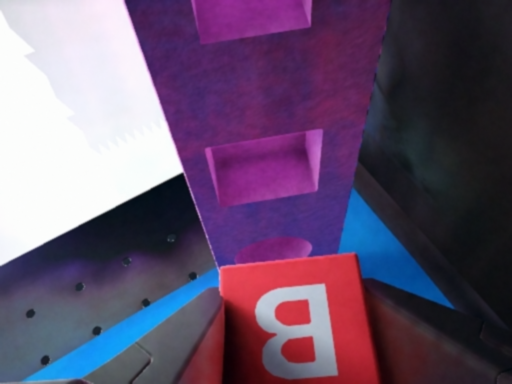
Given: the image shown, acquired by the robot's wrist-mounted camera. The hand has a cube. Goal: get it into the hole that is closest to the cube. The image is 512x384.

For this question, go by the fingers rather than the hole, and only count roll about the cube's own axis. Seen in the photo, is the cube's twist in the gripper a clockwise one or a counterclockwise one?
It's a counterclockwise twist.
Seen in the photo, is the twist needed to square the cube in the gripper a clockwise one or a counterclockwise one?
It's a clockwise twist.
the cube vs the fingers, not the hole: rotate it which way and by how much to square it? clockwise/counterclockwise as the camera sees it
clockwise, 6°
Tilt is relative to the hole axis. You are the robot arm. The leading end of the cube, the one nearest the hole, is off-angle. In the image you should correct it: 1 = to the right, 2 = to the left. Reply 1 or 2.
2
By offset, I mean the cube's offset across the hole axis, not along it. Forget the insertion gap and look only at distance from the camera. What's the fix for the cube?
Move it away from the camera.
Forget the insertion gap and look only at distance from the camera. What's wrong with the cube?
Too close to the camera.
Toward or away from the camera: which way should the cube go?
Away from the camera
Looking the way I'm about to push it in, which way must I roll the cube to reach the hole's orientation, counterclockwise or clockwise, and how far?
Clockwise, 3°.
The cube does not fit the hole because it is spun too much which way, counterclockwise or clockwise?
counterclockwise
